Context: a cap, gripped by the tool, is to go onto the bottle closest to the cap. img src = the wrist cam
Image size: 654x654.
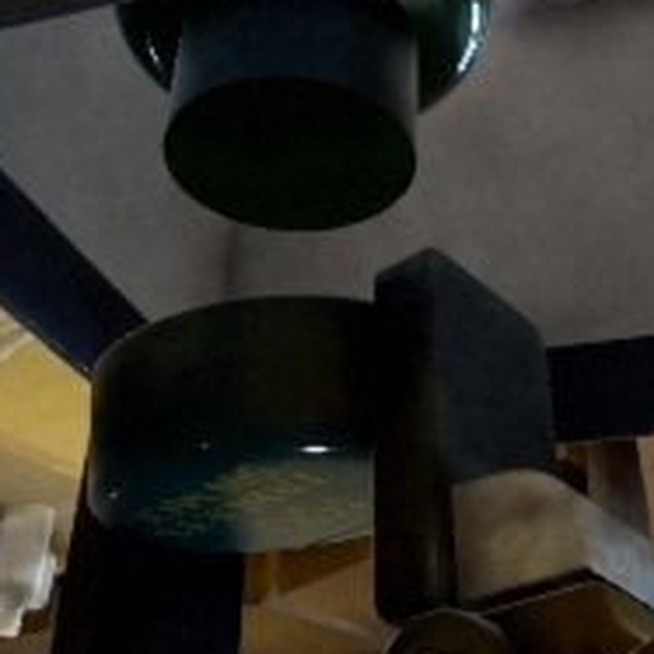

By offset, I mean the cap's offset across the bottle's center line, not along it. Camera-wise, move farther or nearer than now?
Nearer
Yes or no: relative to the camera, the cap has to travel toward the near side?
Yes
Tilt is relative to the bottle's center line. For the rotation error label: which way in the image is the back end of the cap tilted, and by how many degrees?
Right, 9°
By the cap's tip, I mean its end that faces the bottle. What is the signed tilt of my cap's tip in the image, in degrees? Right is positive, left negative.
-9°
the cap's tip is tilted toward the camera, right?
yes
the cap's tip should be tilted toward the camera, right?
no
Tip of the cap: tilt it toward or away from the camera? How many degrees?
Away, 4°
